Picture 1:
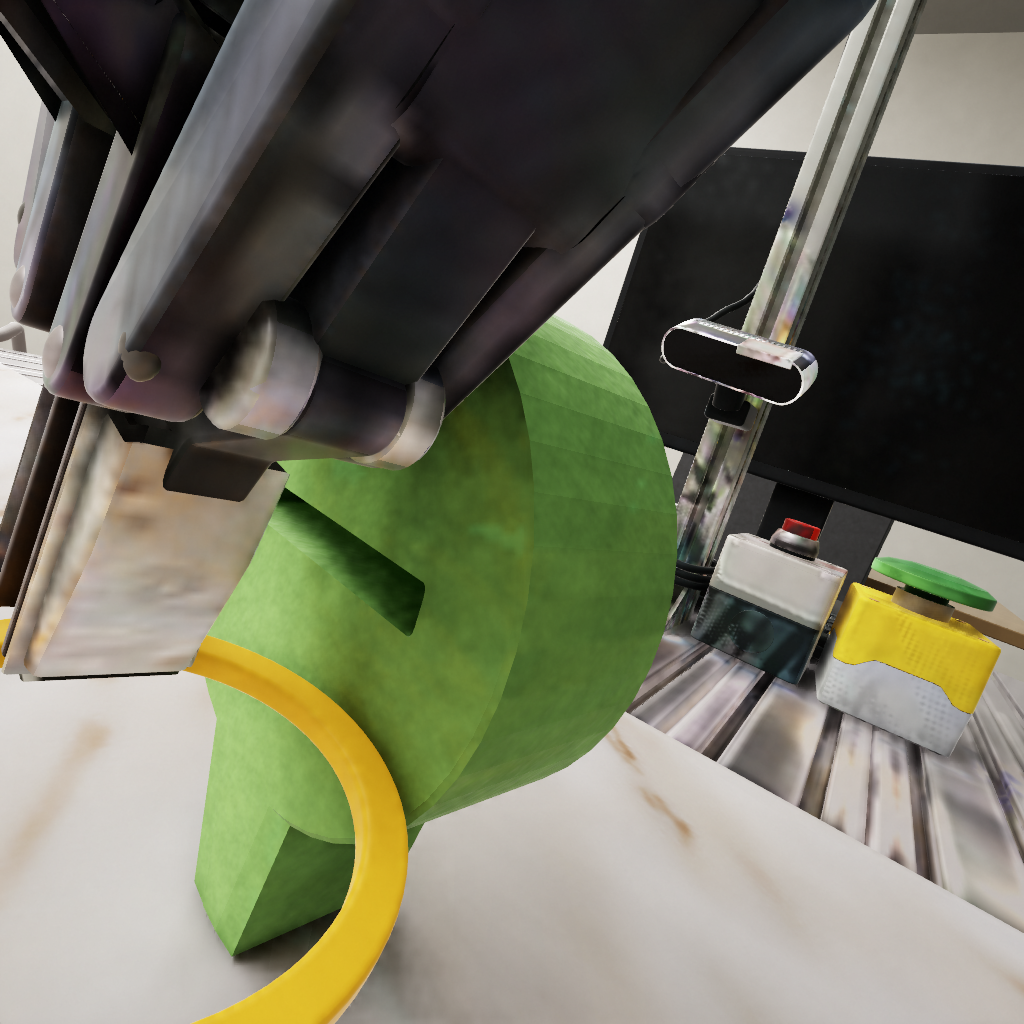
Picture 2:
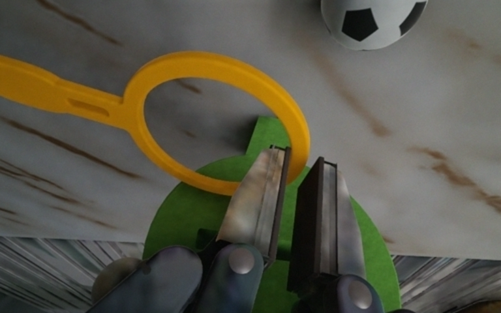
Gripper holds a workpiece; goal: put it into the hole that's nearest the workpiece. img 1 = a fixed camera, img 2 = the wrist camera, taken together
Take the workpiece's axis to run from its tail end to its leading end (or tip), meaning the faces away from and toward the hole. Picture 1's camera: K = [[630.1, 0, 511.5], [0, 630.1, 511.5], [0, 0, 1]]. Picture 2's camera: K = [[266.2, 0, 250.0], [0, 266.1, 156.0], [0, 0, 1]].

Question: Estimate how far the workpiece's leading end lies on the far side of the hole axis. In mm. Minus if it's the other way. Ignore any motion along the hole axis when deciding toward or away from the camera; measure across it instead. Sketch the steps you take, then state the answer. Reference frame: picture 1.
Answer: Picture 1: leading end at (369, 753), hole at (310, 531)
Picture 2: leading end at (208, 187), hole at (278, 249)
Let g be the gap along the axis, d the offset away from picture 1's camera, and s the offset downward in picture 1
s ≈ 34.4 mm
In picture 1 it looks -10.5 mm out along the axis: 0.86 g + 0.5 d - 0.09 s = -10.5
In picture 2 it looks 1.6 mm out along the axis: 0.48 g + 0.78 d + 0.4 s = 1.6
Solving: g = 0.7 mm, d = -16.0 mm
Answer: -16.0
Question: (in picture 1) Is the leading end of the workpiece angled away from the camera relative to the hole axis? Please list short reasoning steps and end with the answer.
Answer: Leading end at (369, 753)
30 mm back along its center line: (142, 791)
If it were straight, that would be at (136, 811)
The difference has a component of 4.7 px towards the camera
At about 3.56 px/mm, that's 4.7 / 3.56 = 1.3 mm
Its tail end leans asin(1.3 / 30) = 2° that way, so its leading end points away from the camera
Answer: yes
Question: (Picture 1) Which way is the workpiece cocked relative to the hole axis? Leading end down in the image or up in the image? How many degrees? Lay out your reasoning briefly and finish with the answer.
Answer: Leading end at (369, 753)
30 mm back along its center line: (142, 791)
If it were straight, that would be at (136, 811)
The difference has a component of 21.2 px up in the image
At about 9.93 px/mm, that's 21.2 / 9.93 = 2.1 mm
Its tail end leans asin(2.1 / 30) = 4° that way, so its leading end points down in the image
Answer: down, 4°
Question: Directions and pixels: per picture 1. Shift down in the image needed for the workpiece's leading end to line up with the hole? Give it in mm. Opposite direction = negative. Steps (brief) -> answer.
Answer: Leading end at (369, 753), hole at (310, 531)
Gap along the axis ≈ 0.5 mm
Pushed straight in, it lands at (372, 753)
Its miss has a component of 224.6 px down in the image
Scale that way ≈ 6.52 px/mm
Offset = 224.6 / 6.52 = 34.4 mm
Answer: -34.4
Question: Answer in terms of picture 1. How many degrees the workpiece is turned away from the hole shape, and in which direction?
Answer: 8° clockwise
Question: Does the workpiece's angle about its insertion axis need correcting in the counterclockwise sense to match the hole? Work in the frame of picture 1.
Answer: Yes.
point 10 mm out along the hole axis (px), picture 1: (252, 527)
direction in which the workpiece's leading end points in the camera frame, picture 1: [0.64, 0.16, 0.75]
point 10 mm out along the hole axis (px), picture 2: (286, 238)
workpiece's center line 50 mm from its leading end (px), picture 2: (221, 97)
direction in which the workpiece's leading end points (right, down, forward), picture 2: [-0.20, 0.59, 0.78]
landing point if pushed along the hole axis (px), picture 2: (208, 188)
